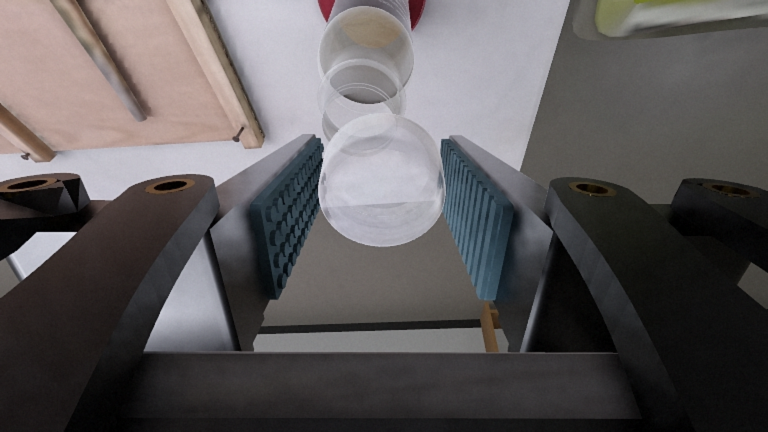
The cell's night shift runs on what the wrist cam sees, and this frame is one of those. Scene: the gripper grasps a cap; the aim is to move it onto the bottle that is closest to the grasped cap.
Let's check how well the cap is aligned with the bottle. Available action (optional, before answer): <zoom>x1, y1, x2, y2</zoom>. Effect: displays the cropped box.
<zoom>260, 0, 520, 260</zoom>
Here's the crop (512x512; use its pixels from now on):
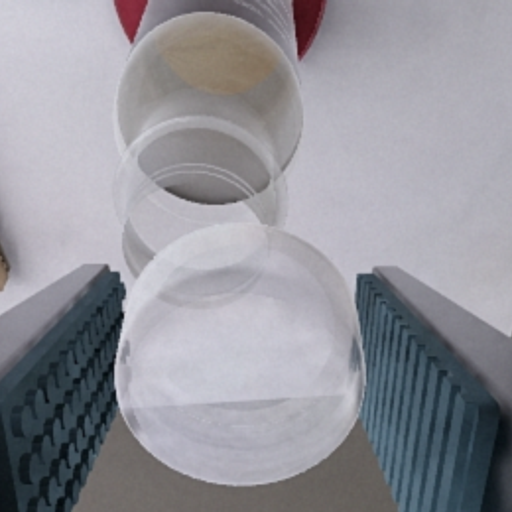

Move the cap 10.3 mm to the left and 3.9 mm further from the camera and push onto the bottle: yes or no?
No. Swing the cap's back end 14° further from the camera, pivoting on its leading end. Then make that move, and push it straight on.

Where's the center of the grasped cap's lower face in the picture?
x=241, y=335

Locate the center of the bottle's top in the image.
x=196, y=244

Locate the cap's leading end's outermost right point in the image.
x=355, y=345

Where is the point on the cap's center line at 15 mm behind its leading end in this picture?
x=240, y=378

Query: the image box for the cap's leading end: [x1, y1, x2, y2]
[126, 220, 357, 427]

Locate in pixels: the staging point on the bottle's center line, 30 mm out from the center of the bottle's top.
x=186, y=334

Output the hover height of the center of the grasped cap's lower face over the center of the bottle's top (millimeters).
33.4

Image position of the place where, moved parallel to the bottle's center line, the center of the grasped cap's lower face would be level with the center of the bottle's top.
x=244, y=233
